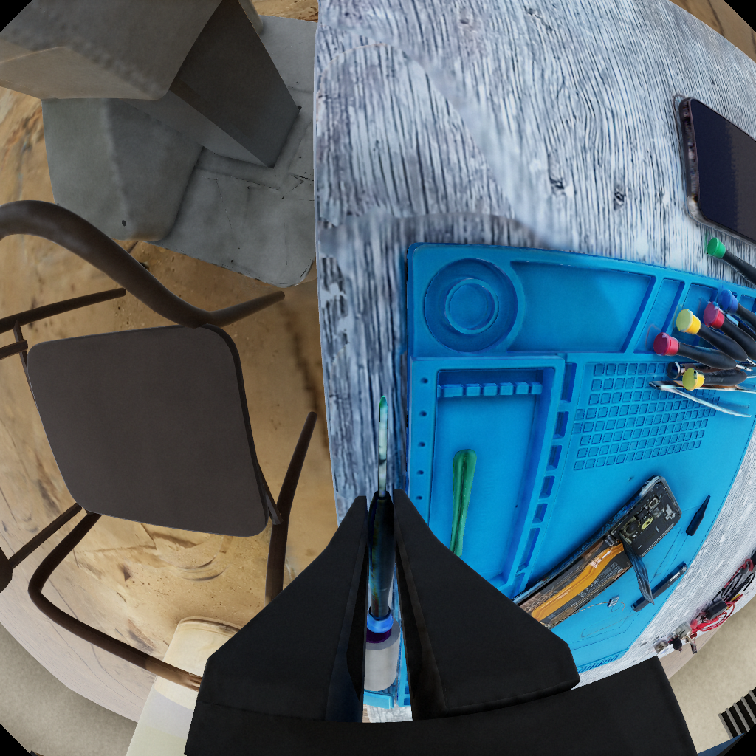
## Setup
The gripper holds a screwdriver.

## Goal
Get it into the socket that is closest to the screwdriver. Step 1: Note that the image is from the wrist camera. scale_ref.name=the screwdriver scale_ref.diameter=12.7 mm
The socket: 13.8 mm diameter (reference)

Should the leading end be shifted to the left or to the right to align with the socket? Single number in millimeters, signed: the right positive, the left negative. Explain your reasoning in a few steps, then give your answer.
Leading end at (379,622), socket at (374,629)
Gap along the axis ≈ 7.6 mm
Pushed straight in, it lands at (379,630)
Its miss has a component of 4.4 px to the right
Scale that way ≈ 2.09 px/mm
Offset = 4.4 / 2.09 = 2.1 mm
Answer: -2.1
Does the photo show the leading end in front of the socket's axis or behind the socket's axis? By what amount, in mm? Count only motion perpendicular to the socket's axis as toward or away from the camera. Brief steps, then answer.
Leading end at (379,622), socket at (374,629)
Gap along the axis ≈ 7.6 mm
Pushed straight in, it lands at (379,630)
Its miss has a component of 0.3 px toward the viewer
Scale that way ≈ 1.65 px/mm
Offset = 0.3 / 1.65 = 0.2 mm
Answer: In front, 0.2 mm
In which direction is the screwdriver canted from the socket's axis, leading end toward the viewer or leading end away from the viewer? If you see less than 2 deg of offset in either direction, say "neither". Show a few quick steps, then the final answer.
If it were straight, the screwdriver would be seen about 32° from end-on
It's seen about 27° from end-on
Its rear end leans 32 - 27 = 5° toward the viewer, so its leading end points away from the viewer
Answer: Away
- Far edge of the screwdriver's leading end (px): (379,611)
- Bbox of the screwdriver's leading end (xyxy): [365, 611, 393, 633]
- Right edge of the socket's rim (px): (389,629)
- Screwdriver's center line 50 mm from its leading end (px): (380,562)
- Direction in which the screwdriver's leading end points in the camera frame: [-0.01, 0.92, 0.39]
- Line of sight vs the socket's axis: 30 deg
